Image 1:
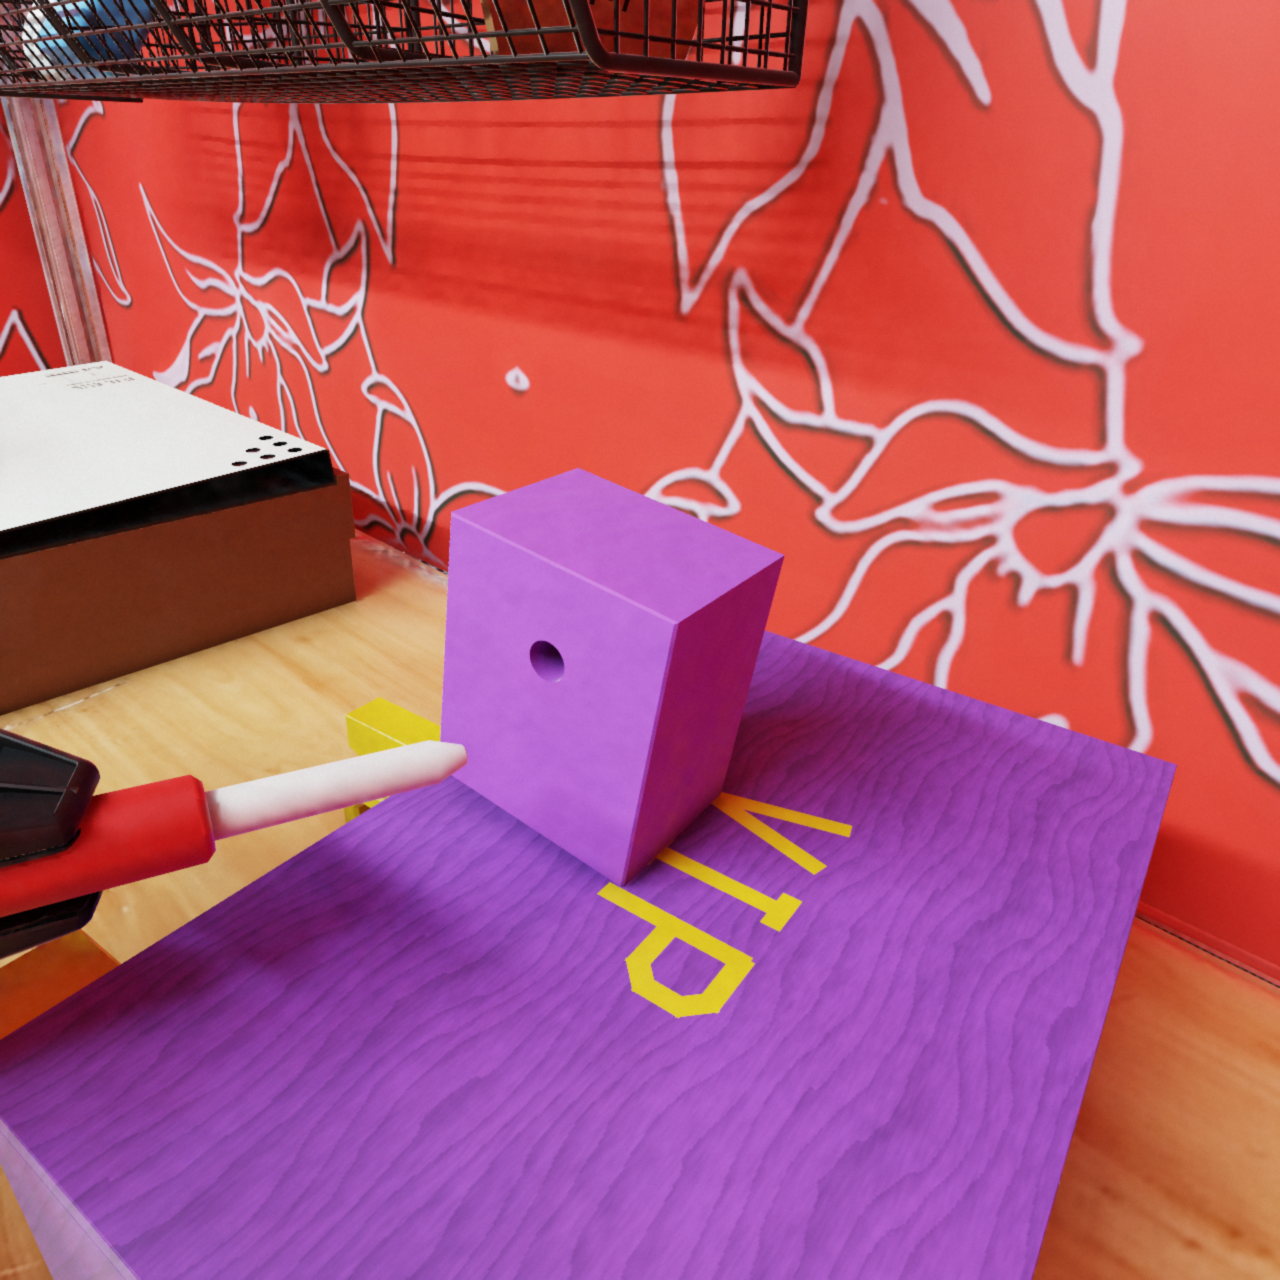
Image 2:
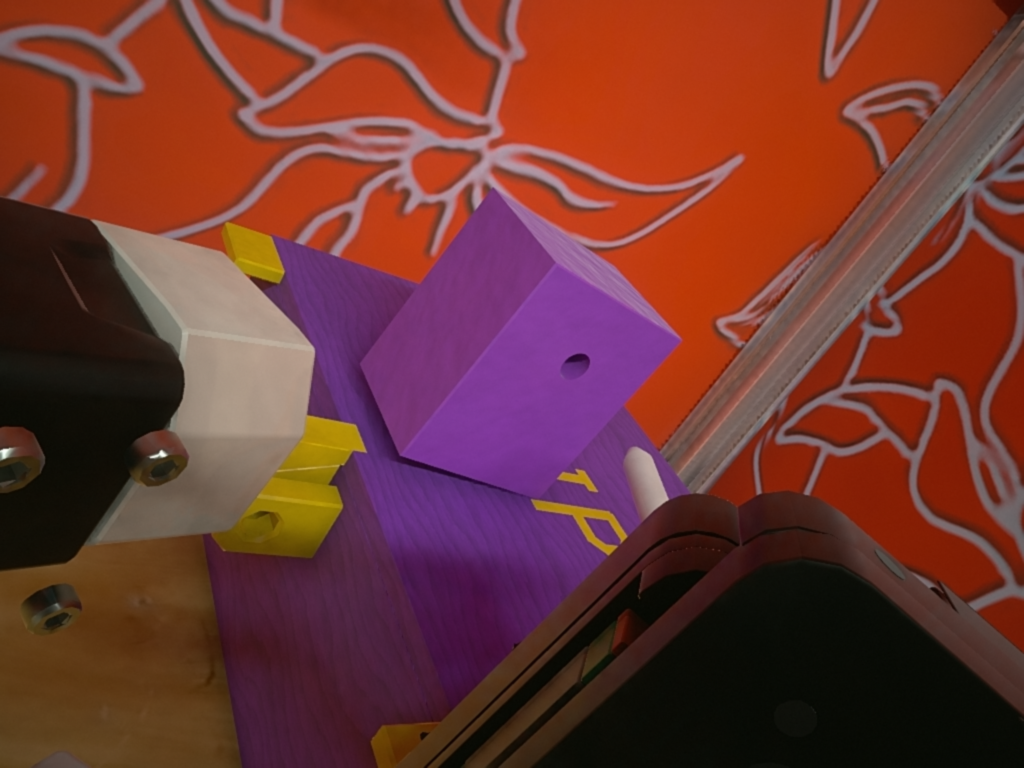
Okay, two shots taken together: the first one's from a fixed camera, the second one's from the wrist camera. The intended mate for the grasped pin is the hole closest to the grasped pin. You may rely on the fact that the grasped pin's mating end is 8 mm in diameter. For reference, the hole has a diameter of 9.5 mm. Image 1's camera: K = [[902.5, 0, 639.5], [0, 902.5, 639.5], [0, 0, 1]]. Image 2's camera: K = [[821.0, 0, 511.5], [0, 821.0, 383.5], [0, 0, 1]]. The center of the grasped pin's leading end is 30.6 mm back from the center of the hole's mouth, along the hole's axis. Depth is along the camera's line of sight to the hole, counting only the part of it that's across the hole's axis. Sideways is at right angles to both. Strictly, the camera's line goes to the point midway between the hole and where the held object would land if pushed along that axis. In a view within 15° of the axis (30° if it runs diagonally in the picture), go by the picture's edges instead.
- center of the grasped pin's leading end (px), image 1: [464, 754]
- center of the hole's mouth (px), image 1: [546, 661]
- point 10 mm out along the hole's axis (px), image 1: [514, 680]
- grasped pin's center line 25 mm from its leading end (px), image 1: [324, 788]
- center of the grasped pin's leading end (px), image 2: [633, 452]
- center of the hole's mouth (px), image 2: [575, 366]
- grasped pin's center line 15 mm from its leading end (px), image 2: [644, 483]
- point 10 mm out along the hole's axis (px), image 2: [591, 388]
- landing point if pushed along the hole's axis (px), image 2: [582, 382]
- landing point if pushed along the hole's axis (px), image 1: [569, 688]

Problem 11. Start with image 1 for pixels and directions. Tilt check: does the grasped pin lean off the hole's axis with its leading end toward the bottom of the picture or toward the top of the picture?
down

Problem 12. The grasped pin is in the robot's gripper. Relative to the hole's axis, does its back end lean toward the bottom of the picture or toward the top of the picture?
up

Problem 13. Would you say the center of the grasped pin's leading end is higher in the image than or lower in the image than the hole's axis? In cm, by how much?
0.72 cm lower

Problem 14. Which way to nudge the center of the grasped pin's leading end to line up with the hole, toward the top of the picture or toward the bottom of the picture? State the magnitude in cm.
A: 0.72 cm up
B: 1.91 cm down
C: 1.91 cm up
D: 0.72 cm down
A

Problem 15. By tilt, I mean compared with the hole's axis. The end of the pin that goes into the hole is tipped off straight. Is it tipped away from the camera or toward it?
toward

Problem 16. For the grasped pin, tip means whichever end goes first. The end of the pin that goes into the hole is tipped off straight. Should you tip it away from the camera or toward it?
away

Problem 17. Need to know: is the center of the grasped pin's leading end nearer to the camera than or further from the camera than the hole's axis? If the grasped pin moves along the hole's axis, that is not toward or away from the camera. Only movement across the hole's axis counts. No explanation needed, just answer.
nearer

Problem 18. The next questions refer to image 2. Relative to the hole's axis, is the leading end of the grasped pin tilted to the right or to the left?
right

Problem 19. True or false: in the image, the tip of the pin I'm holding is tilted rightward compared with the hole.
True

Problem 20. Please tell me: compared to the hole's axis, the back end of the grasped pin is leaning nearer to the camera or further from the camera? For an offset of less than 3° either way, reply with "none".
nearer

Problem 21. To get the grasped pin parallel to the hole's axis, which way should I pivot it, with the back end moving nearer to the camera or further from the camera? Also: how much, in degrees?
23° further
